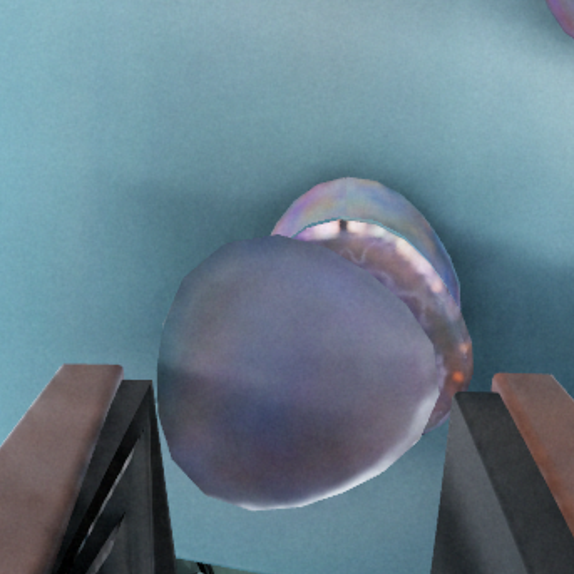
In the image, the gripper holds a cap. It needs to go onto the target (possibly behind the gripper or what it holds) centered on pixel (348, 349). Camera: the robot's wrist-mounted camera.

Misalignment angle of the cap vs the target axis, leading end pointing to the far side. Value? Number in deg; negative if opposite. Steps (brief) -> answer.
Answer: If it were straight, the cap would be seen about 24° from end-on
It's seen about 17° from end-on
Its tail end leans 24 - 17 = 7° to the near side, so its leading end points to the far side
Answer: 7

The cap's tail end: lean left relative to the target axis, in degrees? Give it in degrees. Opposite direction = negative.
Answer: -5

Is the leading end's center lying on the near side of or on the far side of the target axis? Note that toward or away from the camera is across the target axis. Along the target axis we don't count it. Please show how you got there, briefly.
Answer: Leading end at (289, 376), target at (348, 349)
Gap along the axis ≈ 19.6 mm
Pushed straight on, it lands at (309, 292)
Its miss has a component of 50.5 px to the near side
Scale that way ≈ 10.23 px/mm
Offset = 50.5 / 10.23 = 4.9 mm
Answer: near side

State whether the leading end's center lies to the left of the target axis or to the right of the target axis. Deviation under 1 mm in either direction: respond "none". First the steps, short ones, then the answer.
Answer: Leading end at (289, 376), target at (348, 349)
Gap along the axis ≈ 19.6 mm
Pushed straight on, it lands at (309, 292)
Its miss has a component of 47.6 px left
Scale that way ≈ 10.89 px/mm
Offset = 47.6 / 10.89 = 4.4 mm
Answer: left

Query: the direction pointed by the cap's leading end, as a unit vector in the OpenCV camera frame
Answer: [0.00, -0.33, 0.94]
